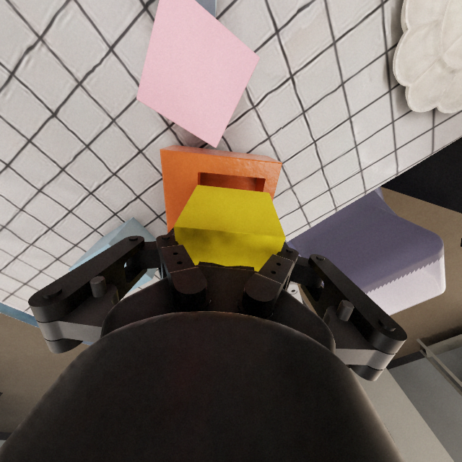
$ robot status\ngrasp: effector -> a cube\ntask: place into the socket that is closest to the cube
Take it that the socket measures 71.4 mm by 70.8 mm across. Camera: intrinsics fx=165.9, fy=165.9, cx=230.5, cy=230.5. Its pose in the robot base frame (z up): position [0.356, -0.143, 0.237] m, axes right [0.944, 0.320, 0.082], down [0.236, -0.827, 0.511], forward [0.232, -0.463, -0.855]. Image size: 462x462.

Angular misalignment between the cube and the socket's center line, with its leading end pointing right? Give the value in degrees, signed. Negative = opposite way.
8
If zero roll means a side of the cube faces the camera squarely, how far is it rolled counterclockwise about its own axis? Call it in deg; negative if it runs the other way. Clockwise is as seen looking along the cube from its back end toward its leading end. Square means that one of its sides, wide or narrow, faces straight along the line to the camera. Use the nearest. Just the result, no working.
-1
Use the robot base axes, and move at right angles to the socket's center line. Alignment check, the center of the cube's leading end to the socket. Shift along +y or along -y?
+y
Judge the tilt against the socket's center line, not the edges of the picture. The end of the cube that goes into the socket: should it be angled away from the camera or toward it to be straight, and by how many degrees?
Away from the camera, 4°
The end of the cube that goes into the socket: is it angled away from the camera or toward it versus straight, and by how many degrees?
Toward the camera, 4°
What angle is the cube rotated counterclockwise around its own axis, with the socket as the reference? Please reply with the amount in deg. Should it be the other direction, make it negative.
1
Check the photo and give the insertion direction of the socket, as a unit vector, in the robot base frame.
[0.00, 0.00, -1.00]
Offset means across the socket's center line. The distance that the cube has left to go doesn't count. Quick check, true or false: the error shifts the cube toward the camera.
False
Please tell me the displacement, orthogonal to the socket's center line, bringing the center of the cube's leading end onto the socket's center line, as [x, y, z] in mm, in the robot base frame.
[-2.3, 7.2, 0.0]
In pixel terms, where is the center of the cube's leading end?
[230, 218]
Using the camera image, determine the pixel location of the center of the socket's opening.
[229, 207]
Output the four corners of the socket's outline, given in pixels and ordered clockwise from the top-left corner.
[197, 171], [265, 178], [253, 234], [197, 231]
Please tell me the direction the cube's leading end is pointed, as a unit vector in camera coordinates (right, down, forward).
[0.04, -0.59, 0.81]
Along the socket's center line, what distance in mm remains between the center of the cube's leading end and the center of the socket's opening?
Unclear at this size: about 3 to 23 mm. A closer look would settle it.
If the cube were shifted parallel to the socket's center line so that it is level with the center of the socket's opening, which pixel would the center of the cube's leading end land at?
[229, 213]
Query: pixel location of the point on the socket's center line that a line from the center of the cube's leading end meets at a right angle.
[230, 212]
